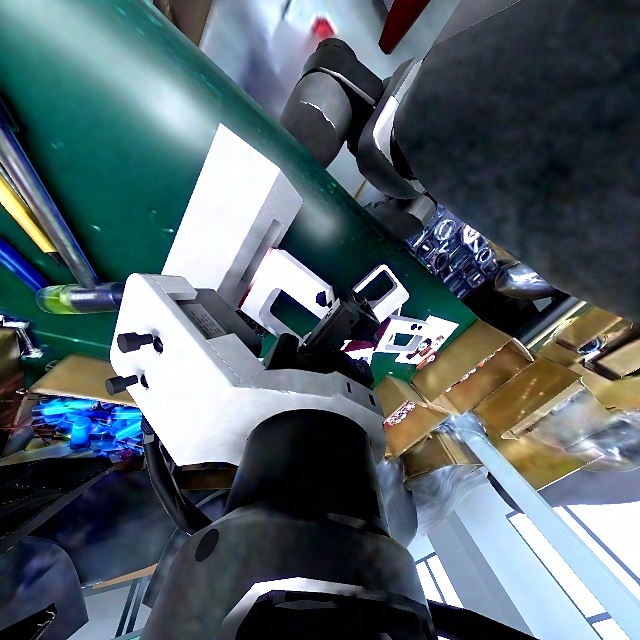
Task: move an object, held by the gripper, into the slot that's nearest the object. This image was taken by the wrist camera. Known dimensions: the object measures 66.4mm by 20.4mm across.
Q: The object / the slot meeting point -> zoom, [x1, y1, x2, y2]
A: [170, 220, 360, 410]
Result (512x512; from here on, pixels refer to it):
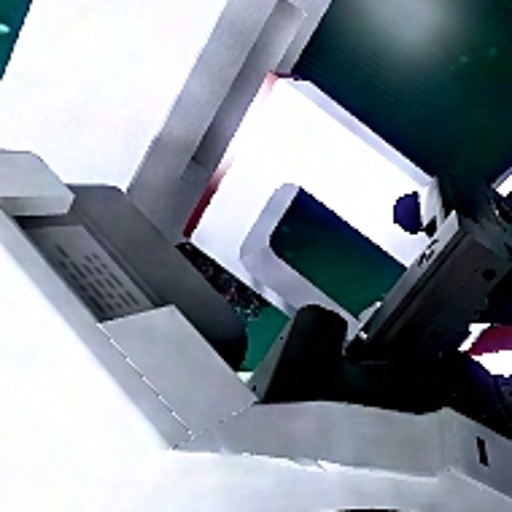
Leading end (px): (238, 156)
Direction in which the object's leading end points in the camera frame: [-0.78, -0.62, 0.01]
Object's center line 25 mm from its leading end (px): (295, 201)
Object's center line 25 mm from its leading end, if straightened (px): (296, 200)
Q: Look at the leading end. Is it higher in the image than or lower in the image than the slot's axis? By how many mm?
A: 16.8 mm lower
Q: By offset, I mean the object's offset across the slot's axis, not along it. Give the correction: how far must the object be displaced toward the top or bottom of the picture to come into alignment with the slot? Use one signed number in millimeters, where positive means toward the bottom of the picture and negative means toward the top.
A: -16.8 mm
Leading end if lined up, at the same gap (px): (266, 115)
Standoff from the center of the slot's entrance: 10.2 mm
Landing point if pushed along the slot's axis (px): (214, 137)
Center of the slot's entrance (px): (242, 97)
